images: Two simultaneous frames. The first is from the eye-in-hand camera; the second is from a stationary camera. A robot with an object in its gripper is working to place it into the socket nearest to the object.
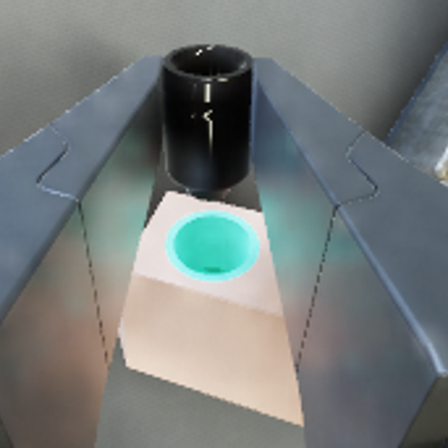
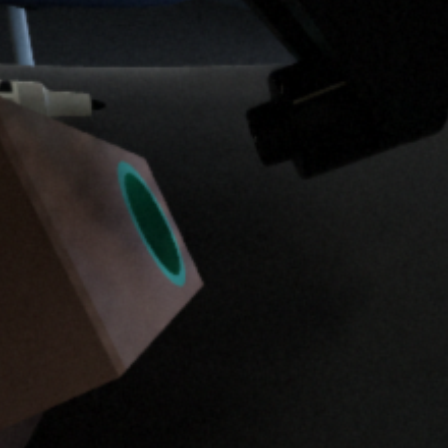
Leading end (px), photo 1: [208, 188]
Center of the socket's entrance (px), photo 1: [212, 243]
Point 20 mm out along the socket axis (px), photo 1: [213, 174]
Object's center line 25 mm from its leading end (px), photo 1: [208, 81]
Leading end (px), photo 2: [254, 140]
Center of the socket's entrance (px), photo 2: [154, 224]
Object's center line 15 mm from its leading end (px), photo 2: [340, 109]
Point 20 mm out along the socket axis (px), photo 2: [264, 175]
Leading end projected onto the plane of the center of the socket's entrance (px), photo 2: [138, 192]
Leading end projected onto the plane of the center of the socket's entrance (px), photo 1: [207, 262]

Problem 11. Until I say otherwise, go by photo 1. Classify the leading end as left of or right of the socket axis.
Left

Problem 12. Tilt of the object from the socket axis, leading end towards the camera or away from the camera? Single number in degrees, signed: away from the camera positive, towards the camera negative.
-4

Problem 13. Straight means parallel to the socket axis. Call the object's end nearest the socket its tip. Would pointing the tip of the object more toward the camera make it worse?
Yes

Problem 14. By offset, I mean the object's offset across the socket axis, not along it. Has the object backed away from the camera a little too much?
No

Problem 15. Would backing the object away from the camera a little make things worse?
No
